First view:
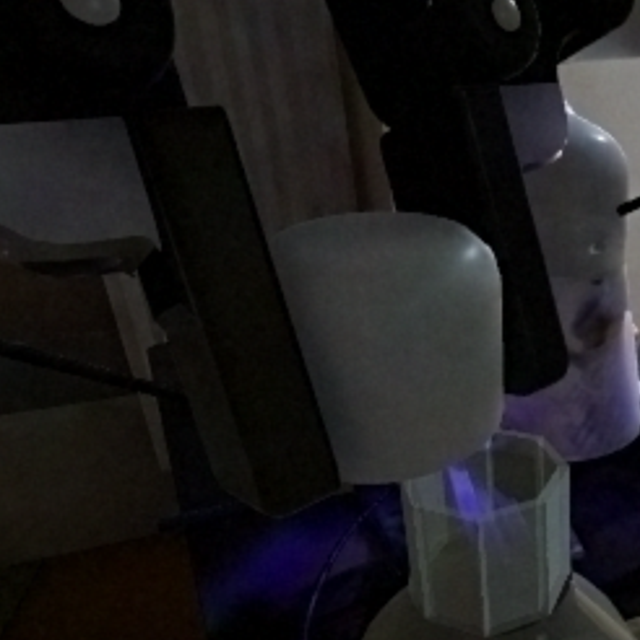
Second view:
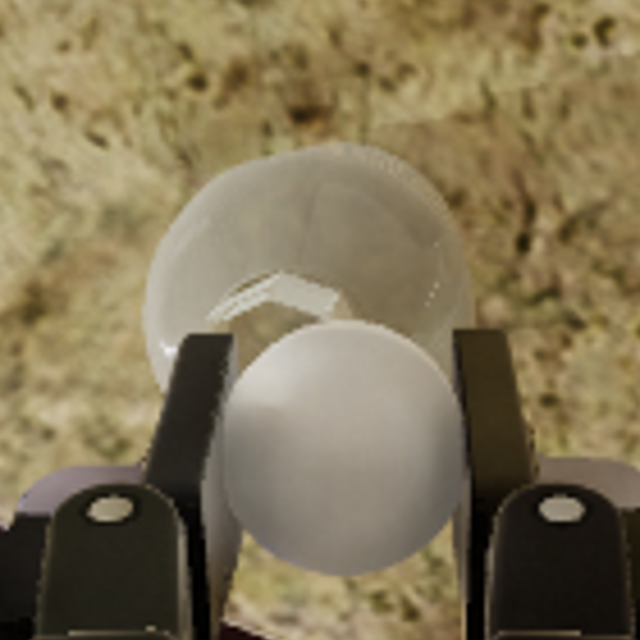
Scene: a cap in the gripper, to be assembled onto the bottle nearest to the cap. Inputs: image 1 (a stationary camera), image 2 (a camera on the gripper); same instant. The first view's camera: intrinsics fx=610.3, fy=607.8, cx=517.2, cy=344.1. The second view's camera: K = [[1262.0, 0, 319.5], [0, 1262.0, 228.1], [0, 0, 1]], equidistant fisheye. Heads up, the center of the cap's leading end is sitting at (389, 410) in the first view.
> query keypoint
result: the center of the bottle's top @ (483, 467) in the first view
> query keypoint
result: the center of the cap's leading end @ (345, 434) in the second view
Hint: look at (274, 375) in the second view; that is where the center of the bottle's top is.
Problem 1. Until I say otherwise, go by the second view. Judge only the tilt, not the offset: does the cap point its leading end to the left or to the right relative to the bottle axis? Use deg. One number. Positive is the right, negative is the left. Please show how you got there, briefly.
Leading end at (345, 434)
20 mm back along its center line: (341, 456)
If it were straight, that would be at (336, 479)
The difference has a component of 5.1 px to the right
At about 9.2 px/mm, that's 5.1 / 9.2 = 0.6 mm
Its back end leans asin(0.6 / 20) = 2° that way, so its leading end points to the left
=> -2

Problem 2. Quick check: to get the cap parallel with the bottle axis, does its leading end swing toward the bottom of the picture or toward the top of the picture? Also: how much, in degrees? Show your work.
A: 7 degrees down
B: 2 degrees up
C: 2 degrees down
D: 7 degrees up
Leading end at (345, 434)
20 mm back along its center line: (341, 456)
If it were straight, that would be at (336, 479)
The difference has a component of 22.2 px toward the top of the picture
At about 8.82 px/mm, that's 22.2 / 8.82 = 2.5 mm
Its back end leans asin(2.5 / 20) = 7° that way, so its leading end points toward the bottom of the picture
=> D

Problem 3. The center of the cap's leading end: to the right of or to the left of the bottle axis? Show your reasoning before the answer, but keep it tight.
Leading end at (345, 434), bottle at (274, 375)
Gap along the axis ≈ 10.5 mm
Pushed straight on, it lands at (350, 415)
Its miss has a component of 75.9 px to the right
Scale that way ≈ 7.54 px/mm
Offset = 75.9 / 7.54 = 10.1 mm
=> Right

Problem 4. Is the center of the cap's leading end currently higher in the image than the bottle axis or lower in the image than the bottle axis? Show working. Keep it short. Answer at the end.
Leading end at (345, 434), bottle at (274, 375)
Gap along the axis ≈ 10.5 mm
Pushed straight on, it lands at (350, 415)
Its miss has a component of 39.1 px toward the bottom of the picture
Scale that way ≈ 7.37 px/mm
Offset = 39.1 / 7.37 = 5.3 mm
=> Lower
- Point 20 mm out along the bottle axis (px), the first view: (473, 330)
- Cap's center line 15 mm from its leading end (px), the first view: (379, 302)
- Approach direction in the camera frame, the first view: [0.04, 0.93, 0.36]
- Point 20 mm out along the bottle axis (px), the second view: (255, 408)
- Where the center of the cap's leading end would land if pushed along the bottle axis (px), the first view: (399, 481)

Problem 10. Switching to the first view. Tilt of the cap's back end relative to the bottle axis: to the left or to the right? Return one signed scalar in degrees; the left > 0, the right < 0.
-2

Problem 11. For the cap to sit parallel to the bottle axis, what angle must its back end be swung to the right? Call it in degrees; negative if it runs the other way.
-2
